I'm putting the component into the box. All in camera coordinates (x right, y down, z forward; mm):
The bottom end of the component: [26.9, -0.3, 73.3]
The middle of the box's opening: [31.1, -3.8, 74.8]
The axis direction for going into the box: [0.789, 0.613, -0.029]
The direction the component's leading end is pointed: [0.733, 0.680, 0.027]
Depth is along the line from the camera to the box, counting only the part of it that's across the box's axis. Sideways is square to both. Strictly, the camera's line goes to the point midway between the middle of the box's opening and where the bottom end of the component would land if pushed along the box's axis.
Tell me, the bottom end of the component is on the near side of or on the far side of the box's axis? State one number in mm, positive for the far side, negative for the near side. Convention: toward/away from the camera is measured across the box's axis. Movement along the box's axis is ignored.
-3

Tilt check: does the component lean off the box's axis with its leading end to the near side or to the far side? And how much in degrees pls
Far side, 2°

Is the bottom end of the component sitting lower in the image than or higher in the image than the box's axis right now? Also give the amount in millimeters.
Lower, 5 mm

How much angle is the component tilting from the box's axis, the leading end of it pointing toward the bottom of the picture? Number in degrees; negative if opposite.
6
